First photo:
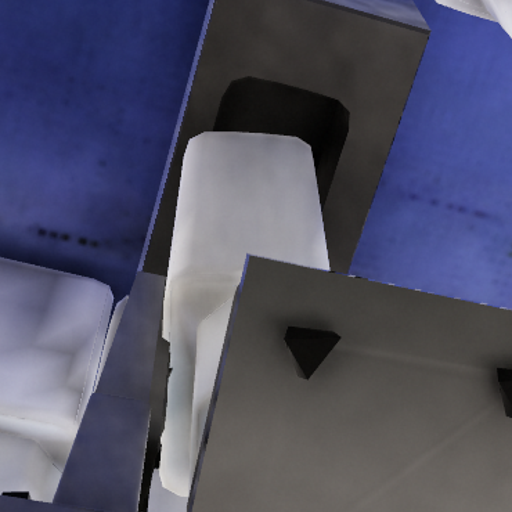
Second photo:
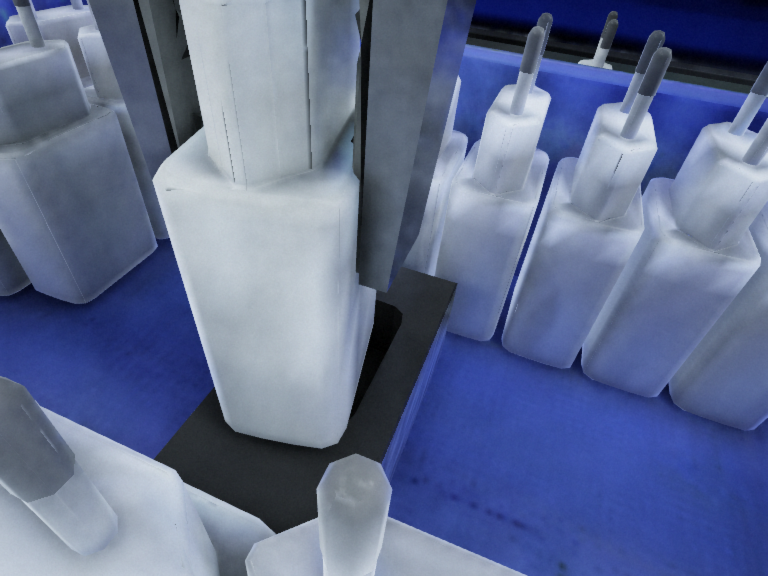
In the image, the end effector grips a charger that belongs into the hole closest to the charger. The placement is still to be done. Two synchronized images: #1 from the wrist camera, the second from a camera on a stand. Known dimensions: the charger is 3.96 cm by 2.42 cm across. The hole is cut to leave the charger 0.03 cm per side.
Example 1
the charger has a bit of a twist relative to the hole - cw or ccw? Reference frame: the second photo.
ccw
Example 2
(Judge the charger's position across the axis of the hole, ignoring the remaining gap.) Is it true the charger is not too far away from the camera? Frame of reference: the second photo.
Yes
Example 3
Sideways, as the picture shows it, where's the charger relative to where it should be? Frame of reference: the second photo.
Too far left
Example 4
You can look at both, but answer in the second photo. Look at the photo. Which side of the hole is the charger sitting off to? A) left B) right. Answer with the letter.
A
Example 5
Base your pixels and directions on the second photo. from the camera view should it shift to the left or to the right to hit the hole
to the right
